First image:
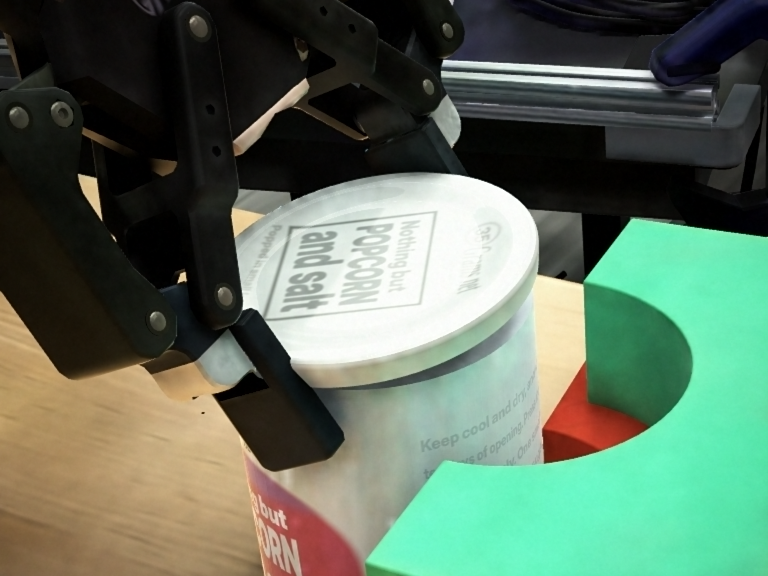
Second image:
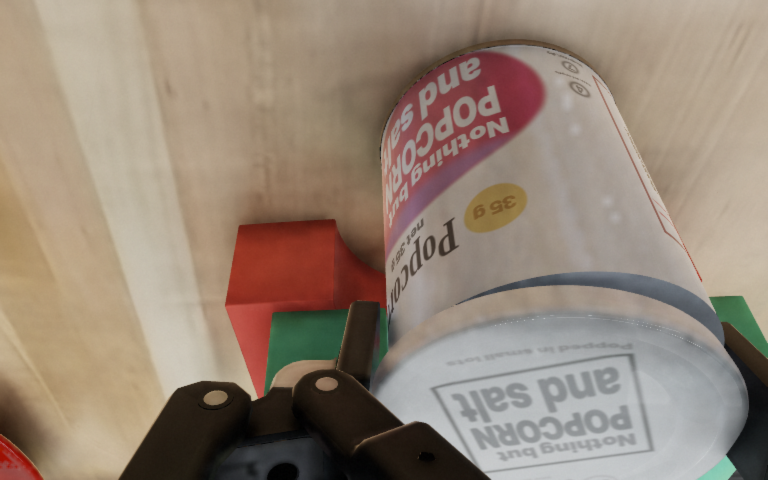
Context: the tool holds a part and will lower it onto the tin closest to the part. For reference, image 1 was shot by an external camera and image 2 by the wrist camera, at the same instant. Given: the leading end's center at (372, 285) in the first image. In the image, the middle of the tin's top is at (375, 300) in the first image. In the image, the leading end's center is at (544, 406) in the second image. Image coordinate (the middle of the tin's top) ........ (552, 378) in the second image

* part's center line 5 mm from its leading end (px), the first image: (368, 267)
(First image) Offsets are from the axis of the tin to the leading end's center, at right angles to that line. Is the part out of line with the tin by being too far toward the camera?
Yes
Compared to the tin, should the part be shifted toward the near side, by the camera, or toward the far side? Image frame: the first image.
Toward the far side, 3 mm.
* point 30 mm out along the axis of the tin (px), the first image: (362, 186)
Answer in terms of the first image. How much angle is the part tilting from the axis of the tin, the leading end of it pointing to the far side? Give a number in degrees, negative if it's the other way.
2
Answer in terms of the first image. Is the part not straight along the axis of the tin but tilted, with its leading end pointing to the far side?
yes
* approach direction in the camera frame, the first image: [0.10, 0.86, 0.50]
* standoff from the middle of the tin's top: 6 mm
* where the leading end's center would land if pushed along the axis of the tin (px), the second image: (539, 382)
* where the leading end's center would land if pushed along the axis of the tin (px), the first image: (375, 307)
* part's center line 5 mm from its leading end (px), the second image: (547, 425)
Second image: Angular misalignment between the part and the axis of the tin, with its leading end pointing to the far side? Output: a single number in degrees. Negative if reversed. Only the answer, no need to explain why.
5
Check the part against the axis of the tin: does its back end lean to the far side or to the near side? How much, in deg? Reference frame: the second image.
near side, 5°
